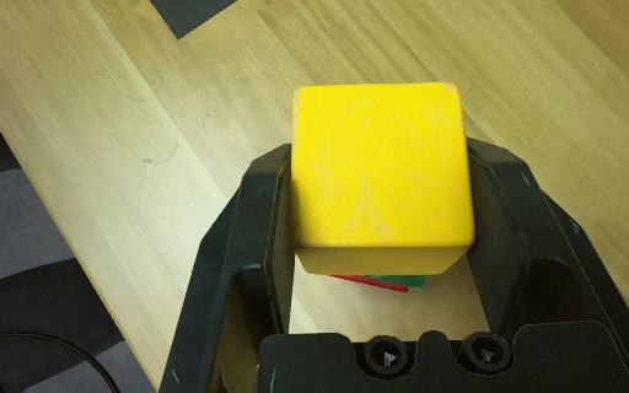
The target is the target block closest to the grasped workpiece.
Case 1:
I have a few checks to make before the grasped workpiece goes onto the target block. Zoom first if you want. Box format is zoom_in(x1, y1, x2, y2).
zoom_in(200, 120, 450, 370)
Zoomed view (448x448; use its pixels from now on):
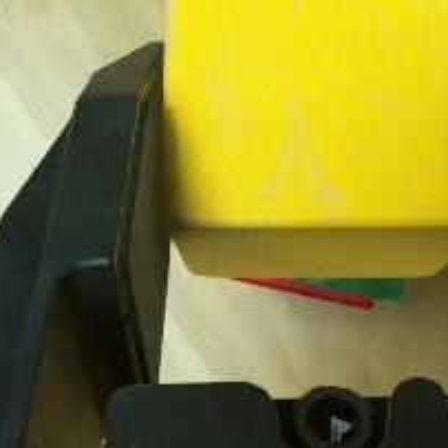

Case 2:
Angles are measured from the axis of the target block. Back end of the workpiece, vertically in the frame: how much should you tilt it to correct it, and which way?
8.7°, down

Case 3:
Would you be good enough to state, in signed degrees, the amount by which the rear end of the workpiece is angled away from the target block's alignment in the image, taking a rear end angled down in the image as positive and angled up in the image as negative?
-8.7°

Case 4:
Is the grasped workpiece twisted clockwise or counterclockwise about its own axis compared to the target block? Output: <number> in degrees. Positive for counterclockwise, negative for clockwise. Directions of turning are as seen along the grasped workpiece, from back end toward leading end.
+13.3

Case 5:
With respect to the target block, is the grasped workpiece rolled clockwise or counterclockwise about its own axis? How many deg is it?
Counterclockwise, 13.3°
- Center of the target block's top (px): (325, 188)
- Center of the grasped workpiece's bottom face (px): (306, 161)
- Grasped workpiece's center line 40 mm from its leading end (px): (321, 69)
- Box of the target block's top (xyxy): [211, 79, 438, 305]
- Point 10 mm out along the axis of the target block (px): (327, 183)
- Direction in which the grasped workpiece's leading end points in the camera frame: [0.07, 0.32, 0.95]
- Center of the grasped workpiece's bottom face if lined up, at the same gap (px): (335, 167)
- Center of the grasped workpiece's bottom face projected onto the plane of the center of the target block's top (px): (301, 184)
